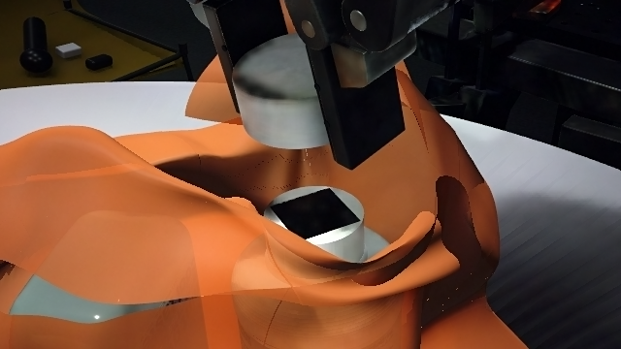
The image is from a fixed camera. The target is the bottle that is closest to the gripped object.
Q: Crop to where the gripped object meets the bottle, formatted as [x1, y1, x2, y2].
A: [240, 30, 500, 290]
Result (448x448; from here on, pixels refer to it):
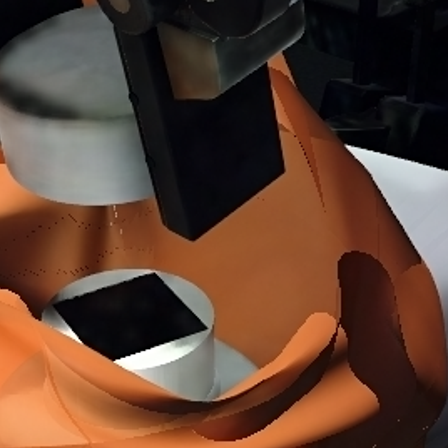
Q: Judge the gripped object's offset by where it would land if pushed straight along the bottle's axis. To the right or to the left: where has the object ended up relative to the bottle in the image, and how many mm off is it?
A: To the right, 1 mm
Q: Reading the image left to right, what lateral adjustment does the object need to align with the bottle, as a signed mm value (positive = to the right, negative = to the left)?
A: -1 mm
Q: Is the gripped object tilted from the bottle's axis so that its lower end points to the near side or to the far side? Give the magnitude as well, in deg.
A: Far side, 4°
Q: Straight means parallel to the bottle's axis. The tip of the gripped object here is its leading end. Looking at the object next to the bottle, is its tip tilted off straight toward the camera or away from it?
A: Its tip is tilted off away from the camera.
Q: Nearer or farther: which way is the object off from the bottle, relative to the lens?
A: Farther
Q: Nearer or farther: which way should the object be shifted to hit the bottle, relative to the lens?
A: Nearer
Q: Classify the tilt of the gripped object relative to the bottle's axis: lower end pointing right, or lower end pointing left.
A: Right
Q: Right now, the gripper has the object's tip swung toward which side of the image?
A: Right
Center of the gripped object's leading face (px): (120, 136)
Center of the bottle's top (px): (127, 316)
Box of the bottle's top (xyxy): [40, 269, 213, 370]
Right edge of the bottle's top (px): (214, 311)
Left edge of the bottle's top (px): (39, 321)
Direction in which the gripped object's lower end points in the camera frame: [0.15, 0.79, 0.59]
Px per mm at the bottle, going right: 5.6
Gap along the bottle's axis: 0.034 m
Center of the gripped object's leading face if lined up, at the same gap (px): (117, 148)
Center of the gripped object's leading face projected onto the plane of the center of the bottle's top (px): (130, 303)
